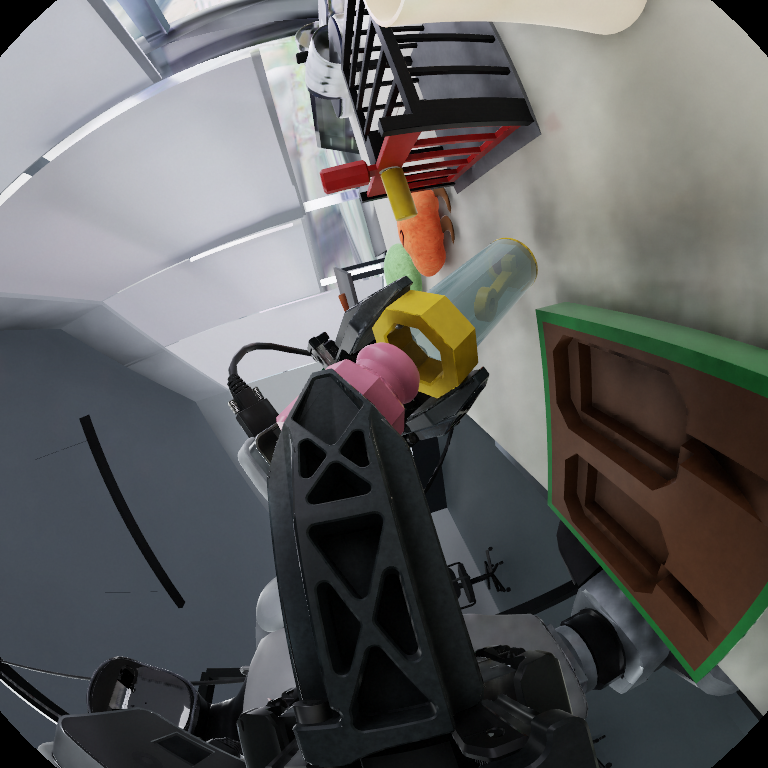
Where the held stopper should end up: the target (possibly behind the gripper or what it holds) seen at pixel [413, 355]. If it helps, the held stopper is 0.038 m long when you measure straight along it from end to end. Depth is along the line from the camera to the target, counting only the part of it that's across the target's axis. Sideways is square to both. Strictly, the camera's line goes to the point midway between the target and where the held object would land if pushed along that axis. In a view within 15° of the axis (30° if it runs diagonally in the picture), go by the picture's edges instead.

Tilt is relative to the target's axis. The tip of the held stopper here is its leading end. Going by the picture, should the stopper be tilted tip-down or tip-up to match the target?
tip-down

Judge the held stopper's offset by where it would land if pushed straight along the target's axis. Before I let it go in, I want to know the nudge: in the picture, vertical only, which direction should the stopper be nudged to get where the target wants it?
Down

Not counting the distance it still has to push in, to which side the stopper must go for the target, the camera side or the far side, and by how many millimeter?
To the far side, 6 mm.
